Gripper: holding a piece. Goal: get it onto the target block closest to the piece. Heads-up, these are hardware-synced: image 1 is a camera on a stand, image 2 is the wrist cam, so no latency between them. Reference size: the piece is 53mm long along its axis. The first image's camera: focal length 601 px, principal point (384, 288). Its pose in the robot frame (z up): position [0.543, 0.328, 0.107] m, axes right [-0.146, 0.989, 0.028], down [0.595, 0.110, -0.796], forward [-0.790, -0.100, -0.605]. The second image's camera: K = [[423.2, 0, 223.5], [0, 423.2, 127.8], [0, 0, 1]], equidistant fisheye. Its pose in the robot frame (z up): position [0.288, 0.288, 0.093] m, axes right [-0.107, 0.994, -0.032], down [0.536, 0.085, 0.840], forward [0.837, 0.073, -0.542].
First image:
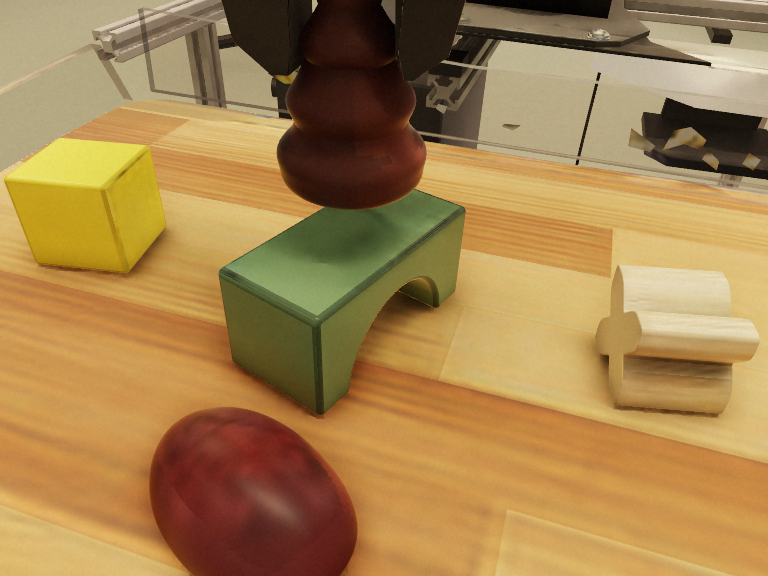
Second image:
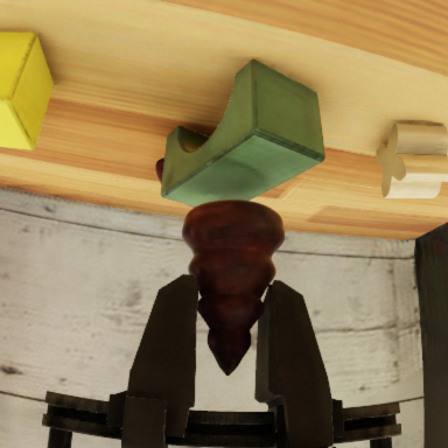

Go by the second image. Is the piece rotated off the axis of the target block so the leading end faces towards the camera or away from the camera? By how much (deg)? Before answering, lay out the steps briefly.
If it were straight, the piece would be seen about 69° from end-on
It's seen about 69° from end-on
Its back end leans 69 - 69 = 0°
So: 0 deg

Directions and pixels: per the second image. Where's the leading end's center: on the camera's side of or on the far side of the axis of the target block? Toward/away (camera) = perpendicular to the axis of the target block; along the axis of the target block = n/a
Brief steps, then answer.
The second image: leading end at (234, 214), target block at (235, 182)
The first image: leading end at (352, 182), target block at (353, 234)
Let g be the gap along the axis, d the offset away from the second image's camera, and s the offset to the right in the second image
s ≈ -0.2 mm
In the second image it looks 10.7 mm out along the axis: 0.9 g + 0.43 d = 10.7
In the first image it looks 12.1 mm out along the axis: 0.85 g - 0.53 d - 0.04 s = 12.1
Solving: g = 12.9 mm, d = -2.1 mm
So: camera's side
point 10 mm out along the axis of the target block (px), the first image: (352, 197)
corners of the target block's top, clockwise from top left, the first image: (214, 268), (378, 172), (469, 205), (316, 323)
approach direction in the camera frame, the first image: [-0.03, 0.80, 0.60]
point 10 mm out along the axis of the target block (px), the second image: (234, 208)
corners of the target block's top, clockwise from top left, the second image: (158, 197), (254, 130), (328, 161), (222, 215)
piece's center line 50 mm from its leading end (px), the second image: (228, 367)
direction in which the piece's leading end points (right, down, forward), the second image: [0.04, -0.84, 0.53]
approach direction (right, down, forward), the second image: [0.03, -0.84, 0.54]
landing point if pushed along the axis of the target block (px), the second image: (234, 179)
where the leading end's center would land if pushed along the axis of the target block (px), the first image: (352, 229)
